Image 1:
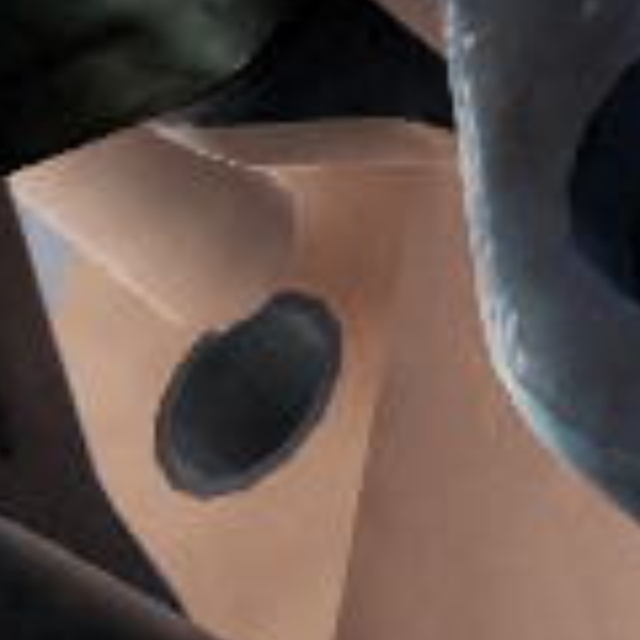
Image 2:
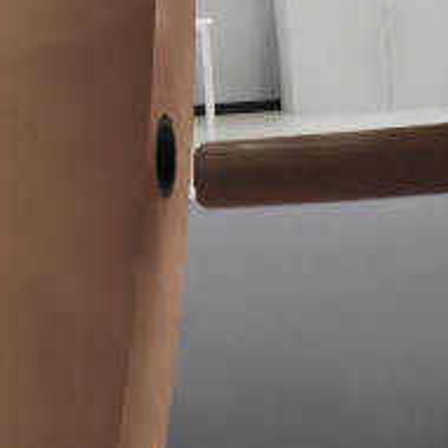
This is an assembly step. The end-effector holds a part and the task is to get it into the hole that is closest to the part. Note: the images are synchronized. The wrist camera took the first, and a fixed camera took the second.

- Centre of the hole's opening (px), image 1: [246, 392]
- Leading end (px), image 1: [241, 260]
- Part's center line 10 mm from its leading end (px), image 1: [119, 161]
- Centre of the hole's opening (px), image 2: [166, 156]
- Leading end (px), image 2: [197, 176]
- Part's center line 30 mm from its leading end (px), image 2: [409, 161]
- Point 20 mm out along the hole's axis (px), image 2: [299, 154]
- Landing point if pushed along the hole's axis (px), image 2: [159, 176]
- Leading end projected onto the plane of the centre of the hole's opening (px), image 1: [305, 321]
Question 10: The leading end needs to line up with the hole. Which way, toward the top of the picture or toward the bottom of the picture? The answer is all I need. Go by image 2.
Up
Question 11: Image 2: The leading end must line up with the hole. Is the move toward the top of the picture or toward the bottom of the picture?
Up
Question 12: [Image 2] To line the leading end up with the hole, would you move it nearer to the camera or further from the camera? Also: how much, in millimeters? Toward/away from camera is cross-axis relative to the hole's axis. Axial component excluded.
Further, 4.0 mm
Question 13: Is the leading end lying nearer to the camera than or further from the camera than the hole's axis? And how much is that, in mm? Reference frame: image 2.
Nearer, 4.0 mm
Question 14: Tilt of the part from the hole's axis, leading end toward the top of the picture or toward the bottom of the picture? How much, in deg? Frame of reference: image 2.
Down, 3°
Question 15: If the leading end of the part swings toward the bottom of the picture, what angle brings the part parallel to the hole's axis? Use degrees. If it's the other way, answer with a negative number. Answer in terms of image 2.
-3
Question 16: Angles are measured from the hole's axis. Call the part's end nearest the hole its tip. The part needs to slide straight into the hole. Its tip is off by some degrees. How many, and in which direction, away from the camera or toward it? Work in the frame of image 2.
3 degrees, toward the camera.
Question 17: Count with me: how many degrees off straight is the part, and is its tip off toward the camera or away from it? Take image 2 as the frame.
3 degrees, toward the camera.
